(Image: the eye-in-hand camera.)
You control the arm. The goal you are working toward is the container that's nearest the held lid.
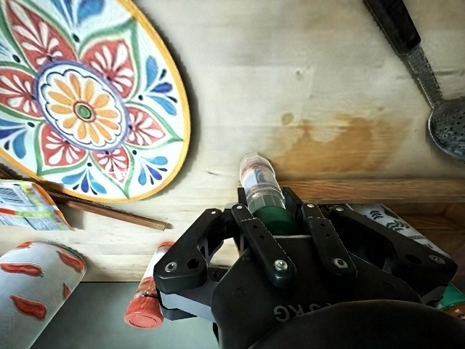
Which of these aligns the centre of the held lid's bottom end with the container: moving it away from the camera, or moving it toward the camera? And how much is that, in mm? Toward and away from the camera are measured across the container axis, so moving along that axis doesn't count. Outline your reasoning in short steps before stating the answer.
Leading end at (270, 224), container at (268, 219)
Gap along the axis ≈ 7.5 mm
Pushed straight on, it lands at (268, 217)
Its miss has a component of 1.9 px toward the camera
Scale that way ≈ 0.83 px/mm
Offset = 1.9 / 0.83 = 2.3 mm
Final answer: 2.3 mm away
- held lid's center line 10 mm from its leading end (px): (272, 233)
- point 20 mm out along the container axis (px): (274, 238)
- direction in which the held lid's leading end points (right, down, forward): [0.00, -0.50, 0.87]
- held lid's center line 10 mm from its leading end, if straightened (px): (272, 233)
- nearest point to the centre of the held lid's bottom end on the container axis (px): (270, 225)
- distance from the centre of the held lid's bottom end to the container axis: 2.4 mm
